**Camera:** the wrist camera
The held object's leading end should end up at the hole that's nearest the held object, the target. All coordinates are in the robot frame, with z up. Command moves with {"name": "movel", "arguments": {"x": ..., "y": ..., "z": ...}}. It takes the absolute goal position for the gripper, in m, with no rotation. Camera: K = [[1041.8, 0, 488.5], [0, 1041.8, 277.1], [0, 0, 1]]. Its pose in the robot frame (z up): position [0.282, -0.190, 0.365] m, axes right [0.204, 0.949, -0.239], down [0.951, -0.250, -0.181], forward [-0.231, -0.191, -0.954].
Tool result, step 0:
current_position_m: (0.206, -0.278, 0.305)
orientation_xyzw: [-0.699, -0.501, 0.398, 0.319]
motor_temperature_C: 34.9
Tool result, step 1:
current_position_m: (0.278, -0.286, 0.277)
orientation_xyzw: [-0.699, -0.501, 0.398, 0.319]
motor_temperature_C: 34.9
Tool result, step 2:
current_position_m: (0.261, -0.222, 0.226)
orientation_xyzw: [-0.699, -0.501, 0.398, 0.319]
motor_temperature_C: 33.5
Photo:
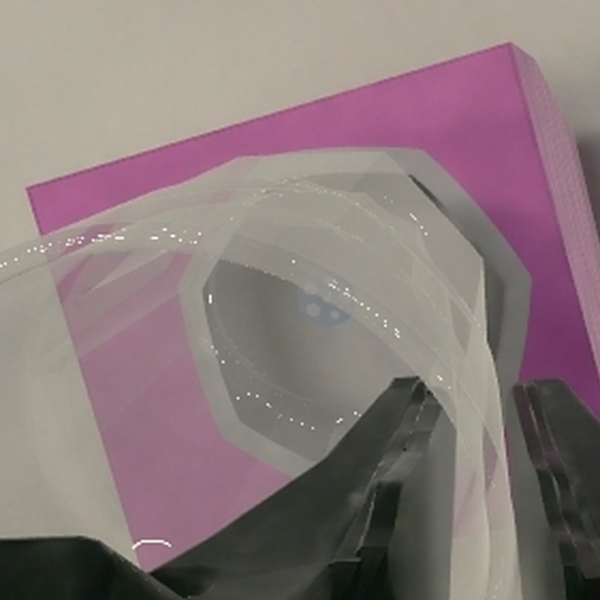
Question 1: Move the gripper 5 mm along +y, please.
{"name": "movel", "arguments": {"x": 0.261, "y": -0.217, "z": 0.226}}
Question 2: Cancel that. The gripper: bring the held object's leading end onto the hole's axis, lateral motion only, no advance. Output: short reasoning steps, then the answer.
Now at (0.261, -0.222, 0.226)
Move by (0.009, -0.007, -0.003)
x: 0.261 + 0.009 = 0.270
y: -0.222 - 0.007 = -0.229
z: 0.226 - 0.003 = 0.223
Answer: {"name": "movel", "arguments": {"x": 0.270, "y": -0.229, "z": 0.223}}
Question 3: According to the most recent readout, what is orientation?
[-0.699, -0.501, 0.398, 0.319]
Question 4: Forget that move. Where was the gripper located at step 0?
(0.206, -0.278, 0.305)
